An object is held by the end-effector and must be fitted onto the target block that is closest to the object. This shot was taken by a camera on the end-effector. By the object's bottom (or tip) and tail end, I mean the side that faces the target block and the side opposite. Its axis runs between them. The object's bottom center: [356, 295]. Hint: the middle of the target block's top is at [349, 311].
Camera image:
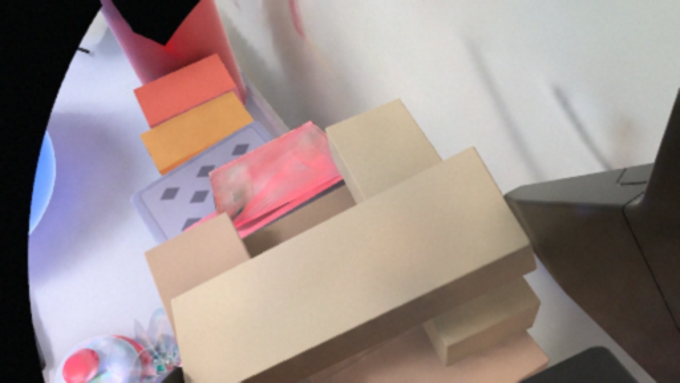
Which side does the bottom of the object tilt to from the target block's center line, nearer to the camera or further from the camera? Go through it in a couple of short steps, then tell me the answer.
Bottom at [356, 295]
10 mm back along its center line: [340, 281]
If it were straight, that would be at [351, 274]
The difference has a component of 2.7 px nearer to the camera
At about 4.23 px/mm, that's 2.7 / 4.23 = 0.6 mm
Its tail end leans asin(0.6 / 10) = 3° that way, so its bottom points further from the camera
So: further
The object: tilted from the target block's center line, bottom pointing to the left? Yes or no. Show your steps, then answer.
Bottom at [356, 295]
10 mm back along its center line: [340, 281]
If it were straight, that would be at [351, 274]
The difference has a component of 12.0 px to the left
At about 4.74 px/mm, that's 12.0 / 4.74 = 2.5 mm
Its tail end leans asin(2.5 / 10) = 14° that way, so its bottom points to the right
So: no
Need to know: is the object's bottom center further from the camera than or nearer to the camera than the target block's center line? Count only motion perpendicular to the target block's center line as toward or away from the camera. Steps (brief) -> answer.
Bottom at [356, 295], target block at [349, 311]
Gap along the axis ≈ 24.6 mm
Pushed straight on, it lands at [367, 336]
Its miss has a component of 28.7 px nearer to the camera
Scale that way ≈ 3.58 px/mm
Offset = 28.7 / 3.58 = 8.0 mm
So: nearer
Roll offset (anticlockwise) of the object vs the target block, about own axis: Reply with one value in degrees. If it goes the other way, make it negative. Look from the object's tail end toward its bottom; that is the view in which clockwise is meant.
-10
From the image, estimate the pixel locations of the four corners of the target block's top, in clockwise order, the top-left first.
[276, 304], [379, 249], [425, 319], [314, 381]
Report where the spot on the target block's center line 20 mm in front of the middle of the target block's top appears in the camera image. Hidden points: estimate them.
[339, 277]
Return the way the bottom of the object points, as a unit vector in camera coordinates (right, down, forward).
[0.36, 0.44, 0.82]
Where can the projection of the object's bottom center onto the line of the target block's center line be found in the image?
[336, 268]
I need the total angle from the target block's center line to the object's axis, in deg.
15°
